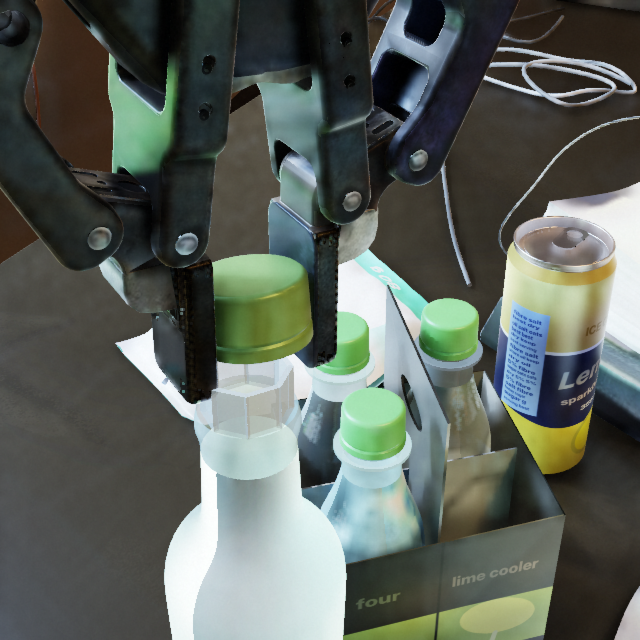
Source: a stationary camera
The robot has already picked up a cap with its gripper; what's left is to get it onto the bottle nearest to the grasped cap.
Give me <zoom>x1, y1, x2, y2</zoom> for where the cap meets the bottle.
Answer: <zoom>110, 230, 350, 470</zoom>
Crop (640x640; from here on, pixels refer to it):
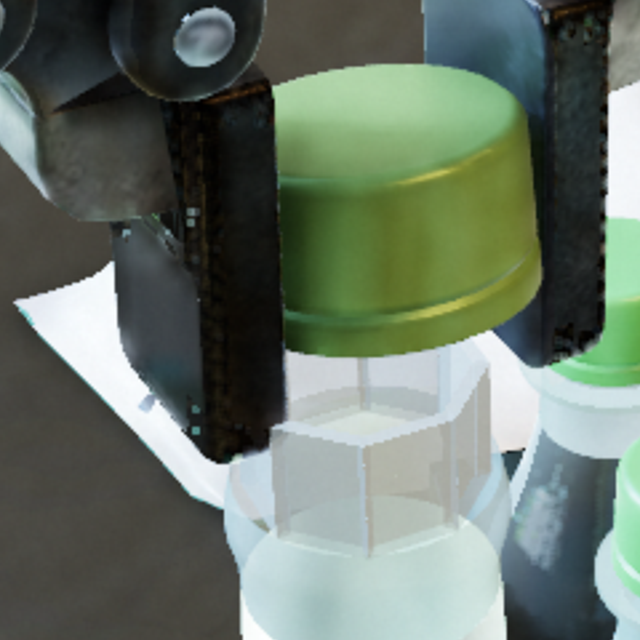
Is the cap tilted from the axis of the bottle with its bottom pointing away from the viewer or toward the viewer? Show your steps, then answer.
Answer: If it were straight, the cap would be seen about 55° from end-on
It's seen about 65° from end-on
Its top leans 65 - 55 = 10° away from the viewer, so its bottom points toward the viewer
Final answer: toward
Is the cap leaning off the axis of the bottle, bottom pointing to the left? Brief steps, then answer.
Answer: Bottom at (386, 287)
10 mm back along its center line: (374, 183)
If it were straight, that would be at (382, 192)
The difference has a component of 7.3 px to the left
At about 11.68 px/mm, that's 7.3 / 11.68 = 0.6 mm
Its top leans asin(0.6 / 10) = 3° that way, so its bottom points to the right
Final answer: no
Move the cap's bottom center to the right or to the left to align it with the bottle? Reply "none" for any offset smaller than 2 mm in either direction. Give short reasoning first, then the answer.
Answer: Bottom at (386, 287), bottle at (361, 367)
Gap along the axis ≈ 5.5 mm
Pushed straight on, it lands at (388, 338)
Its miss has a component of 28.4 px to the right
Scale that way ≈ 11.4 px/mm
Offset = 28.4 / 11.4 = 2.5 mm
Final answer: left
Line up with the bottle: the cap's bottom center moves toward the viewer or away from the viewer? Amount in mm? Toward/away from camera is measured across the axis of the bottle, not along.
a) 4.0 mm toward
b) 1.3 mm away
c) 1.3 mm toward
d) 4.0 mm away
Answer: a
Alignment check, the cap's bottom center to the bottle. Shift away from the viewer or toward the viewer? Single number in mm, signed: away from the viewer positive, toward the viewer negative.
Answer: -4.0
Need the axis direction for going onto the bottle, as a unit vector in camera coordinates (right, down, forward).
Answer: [0.00, 0.83, 0.56]
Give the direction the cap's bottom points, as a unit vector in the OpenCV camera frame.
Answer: [0.08, 0.91, 0.41]
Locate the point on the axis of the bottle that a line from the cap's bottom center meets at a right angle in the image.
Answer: (358, 316)
